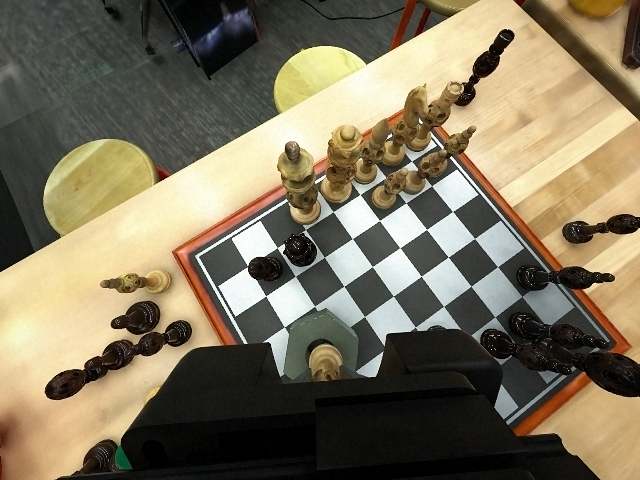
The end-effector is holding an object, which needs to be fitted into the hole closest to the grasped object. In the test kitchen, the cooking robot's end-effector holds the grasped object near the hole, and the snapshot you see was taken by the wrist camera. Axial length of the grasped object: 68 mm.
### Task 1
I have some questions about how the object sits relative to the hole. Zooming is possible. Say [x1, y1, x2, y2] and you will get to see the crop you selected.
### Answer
[280, 310, 380, 410]
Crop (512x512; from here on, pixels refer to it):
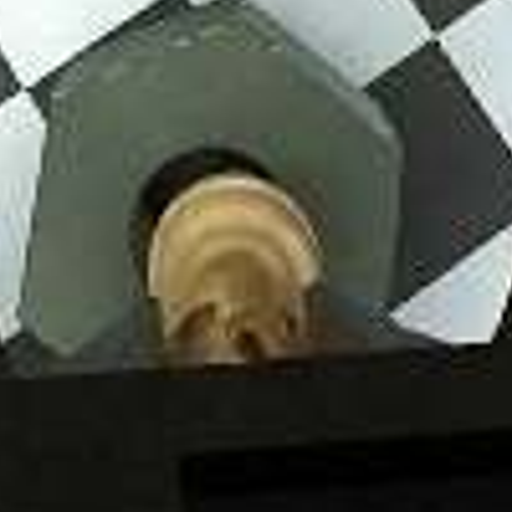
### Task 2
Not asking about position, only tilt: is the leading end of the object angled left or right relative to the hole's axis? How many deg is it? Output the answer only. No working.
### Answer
0.8° right
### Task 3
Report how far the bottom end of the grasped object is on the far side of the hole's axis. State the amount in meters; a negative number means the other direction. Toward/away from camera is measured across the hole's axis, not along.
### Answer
-0.0015
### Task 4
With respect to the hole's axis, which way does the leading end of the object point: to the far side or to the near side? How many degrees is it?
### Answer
0.4° to the far side
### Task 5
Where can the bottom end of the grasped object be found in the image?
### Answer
[236, 262]
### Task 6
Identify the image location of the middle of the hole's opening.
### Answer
[212, 234]
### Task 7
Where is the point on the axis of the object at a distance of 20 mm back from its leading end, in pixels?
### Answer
[236, 317]
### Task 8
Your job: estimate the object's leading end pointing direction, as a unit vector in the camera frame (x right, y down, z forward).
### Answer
[0.02, 0.18, 0.98]
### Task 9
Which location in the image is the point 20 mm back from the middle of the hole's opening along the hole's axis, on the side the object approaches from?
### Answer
[212, 282]
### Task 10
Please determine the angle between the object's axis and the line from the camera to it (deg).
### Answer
20.4
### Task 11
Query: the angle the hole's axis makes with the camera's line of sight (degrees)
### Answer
19.7
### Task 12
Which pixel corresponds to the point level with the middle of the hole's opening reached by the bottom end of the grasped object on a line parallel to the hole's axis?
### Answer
[234, 225]
